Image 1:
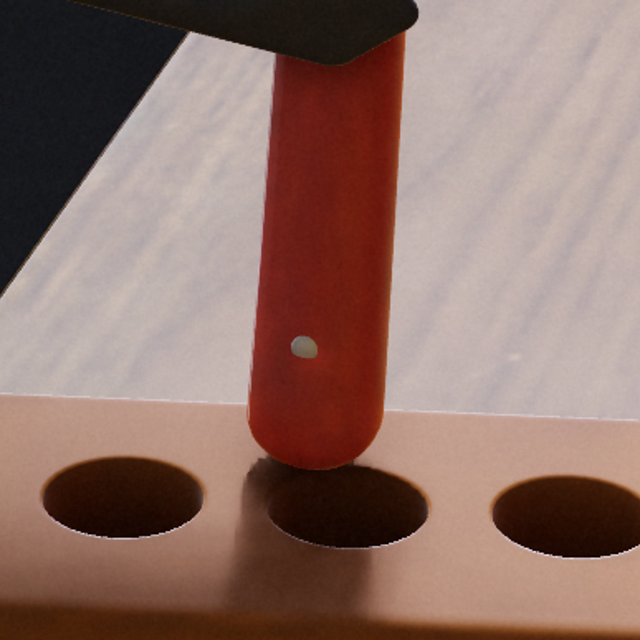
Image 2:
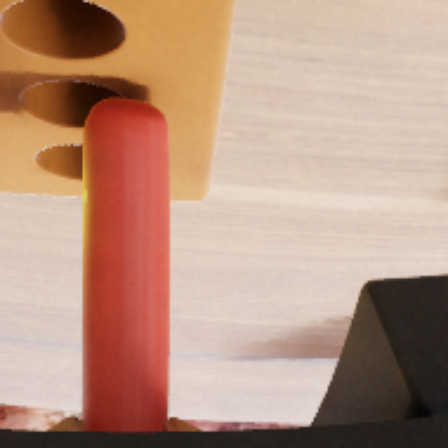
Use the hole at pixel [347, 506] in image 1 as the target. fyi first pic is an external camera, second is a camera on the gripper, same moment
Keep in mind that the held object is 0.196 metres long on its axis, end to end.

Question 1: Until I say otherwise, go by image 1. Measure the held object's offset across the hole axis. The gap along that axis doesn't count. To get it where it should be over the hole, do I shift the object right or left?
right
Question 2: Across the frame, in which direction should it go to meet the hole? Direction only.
right
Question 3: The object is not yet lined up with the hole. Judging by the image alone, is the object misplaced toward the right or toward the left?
Toward the left
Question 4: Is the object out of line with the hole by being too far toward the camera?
No
